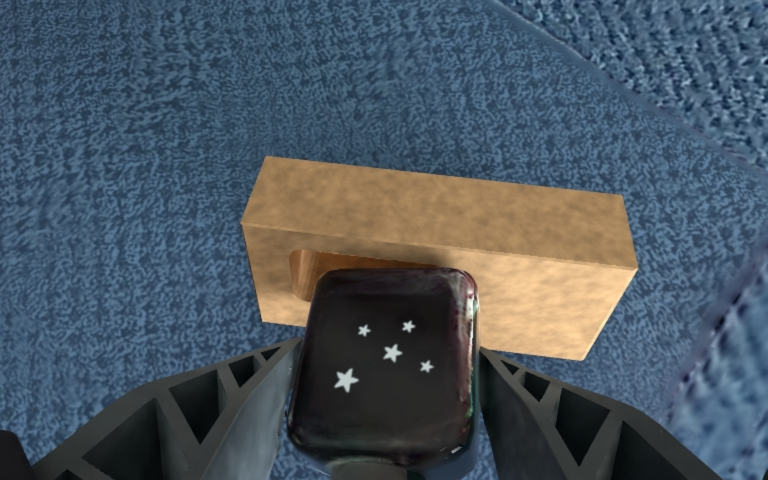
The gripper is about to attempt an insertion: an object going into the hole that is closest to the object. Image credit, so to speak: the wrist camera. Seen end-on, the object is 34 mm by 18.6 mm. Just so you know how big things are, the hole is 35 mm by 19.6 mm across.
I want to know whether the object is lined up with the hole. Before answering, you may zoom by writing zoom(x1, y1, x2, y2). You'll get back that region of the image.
zoom(230, 10, 700, 480)
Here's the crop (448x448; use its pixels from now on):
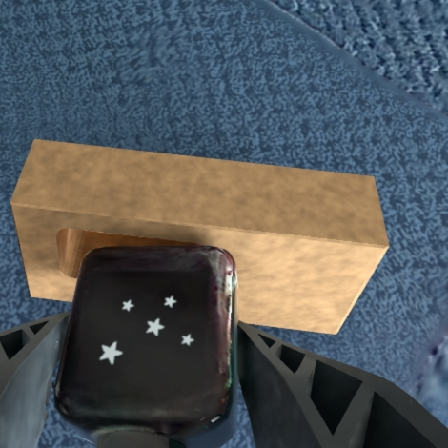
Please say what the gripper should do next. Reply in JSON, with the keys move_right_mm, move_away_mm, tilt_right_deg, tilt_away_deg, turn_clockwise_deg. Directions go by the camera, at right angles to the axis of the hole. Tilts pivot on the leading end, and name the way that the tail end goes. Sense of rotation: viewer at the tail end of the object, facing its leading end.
{"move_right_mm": -7.5, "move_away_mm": 5.1, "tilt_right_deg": -1, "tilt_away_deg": -6, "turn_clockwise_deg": 13}
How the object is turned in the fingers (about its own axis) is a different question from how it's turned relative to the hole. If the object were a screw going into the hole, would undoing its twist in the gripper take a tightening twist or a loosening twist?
It would take a tightening twist of 12 degrees.
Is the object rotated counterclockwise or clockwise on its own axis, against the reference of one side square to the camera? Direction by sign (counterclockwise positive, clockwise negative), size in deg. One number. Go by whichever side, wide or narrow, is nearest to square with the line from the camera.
13
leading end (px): (162, 267)
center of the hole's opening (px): (130, 261)
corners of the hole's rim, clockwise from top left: (54, 226), (208, 244), (199, 293), (61, 276)
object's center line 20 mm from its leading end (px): (152, 350)
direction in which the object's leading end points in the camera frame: [0.11, -0.81, 0.58]
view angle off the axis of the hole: 53°
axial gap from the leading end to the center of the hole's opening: 4.0 mm
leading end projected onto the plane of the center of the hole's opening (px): (163, 253)
